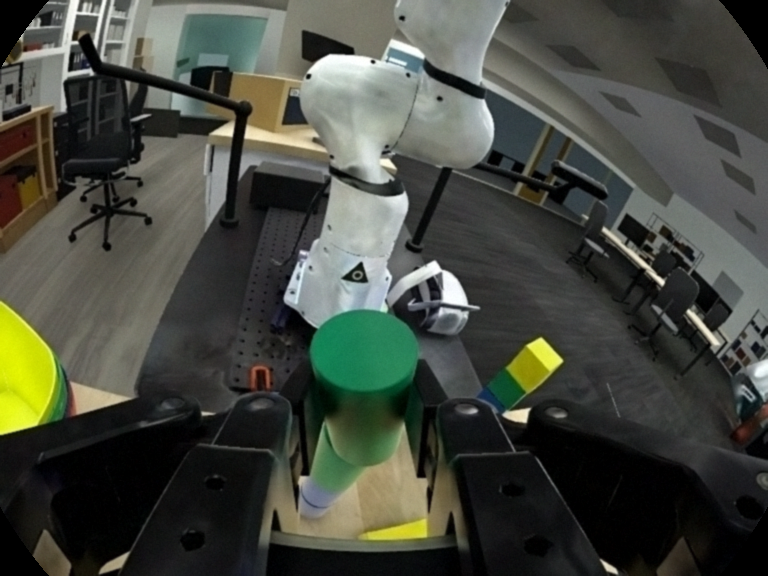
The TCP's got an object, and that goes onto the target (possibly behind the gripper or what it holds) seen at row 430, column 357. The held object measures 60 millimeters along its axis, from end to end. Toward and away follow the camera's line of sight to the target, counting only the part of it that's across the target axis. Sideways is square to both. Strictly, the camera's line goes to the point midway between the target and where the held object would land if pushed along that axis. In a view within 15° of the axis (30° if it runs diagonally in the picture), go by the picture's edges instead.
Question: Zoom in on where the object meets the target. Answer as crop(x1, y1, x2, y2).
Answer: crop(300, 290, 510, 500)
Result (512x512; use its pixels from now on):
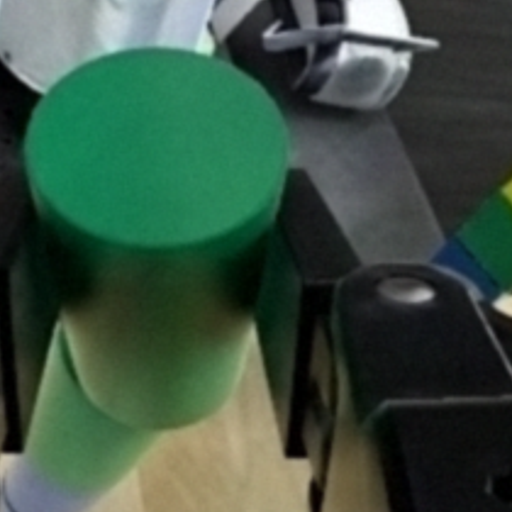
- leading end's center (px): (159, 353)
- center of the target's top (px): (139, 343)
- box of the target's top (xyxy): [60, 276, 215, 416]
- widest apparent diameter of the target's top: 161 px
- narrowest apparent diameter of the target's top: 136 px
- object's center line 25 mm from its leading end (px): (158, 286)
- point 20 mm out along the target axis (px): (169, 293)
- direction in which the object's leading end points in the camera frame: [-0.04, 0.78, 0.62]
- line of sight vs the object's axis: 24 deg
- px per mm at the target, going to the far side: 4.7
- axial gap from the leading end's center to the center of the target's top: 6.4 mm
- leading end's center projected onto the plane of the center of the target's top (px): (149, 367)

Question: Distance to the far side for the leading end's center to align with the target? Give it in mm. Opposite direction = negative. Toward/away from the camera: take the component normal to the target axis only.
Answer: 3.2

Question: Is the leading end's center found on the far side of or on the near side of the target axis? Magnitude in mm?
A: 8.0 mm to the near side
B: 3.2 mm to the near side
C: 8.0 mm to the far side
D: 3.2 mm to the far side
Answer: B

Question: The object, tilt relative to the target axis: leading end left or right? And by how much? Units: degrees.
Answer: right, 13 deg

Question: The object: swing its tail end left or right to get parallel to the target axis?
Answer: right

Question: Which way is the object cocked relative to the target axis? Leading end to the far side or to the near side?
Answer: far side
